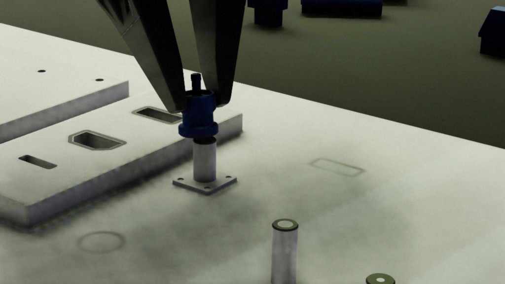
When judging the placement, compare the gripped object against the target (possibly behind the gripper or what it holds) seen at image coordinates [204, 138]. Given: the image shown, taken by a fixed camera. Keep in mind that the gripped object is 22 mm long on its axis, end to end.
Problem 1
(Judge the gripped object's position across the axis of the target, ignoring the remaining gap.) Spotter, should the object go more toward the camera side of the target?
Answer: Yes
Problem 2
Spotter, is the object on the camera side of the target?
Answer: No
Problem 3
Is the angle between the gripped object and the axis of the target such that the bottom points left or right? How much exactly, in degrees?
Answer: Right, 2°
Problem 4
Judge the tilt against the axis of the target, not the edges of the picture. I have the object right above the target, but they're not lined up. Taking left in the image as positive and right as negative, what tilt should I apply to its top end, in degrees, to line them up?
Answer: -2°
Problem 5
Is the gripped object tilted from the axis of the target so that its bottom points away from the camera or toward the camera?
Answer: Toward
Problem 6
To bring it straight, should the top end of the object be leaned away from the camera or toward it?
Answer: Lean it 6 degrees toward the camera.
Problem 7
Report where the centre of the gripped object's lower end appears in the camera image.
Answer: (198,133)
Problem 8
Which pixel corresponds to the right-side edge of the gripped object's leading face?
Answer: (218,132)
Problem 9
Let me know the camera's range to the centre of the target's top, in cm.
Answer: 35.7 cm
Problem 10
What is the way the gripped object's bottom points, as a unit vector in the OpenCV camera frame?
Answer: [0.03, 0.96, 0.27]
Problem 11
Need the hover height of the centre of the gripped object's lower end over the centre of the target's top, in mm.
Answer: 1.4 mm
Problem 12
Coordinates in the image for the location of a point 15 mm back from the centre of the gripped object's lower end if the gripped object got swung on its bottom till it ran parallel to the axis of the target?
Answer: (198,93)
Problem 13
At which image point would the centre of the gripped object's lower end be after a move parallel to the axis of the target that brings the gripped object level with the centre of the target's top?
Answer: (198,137)
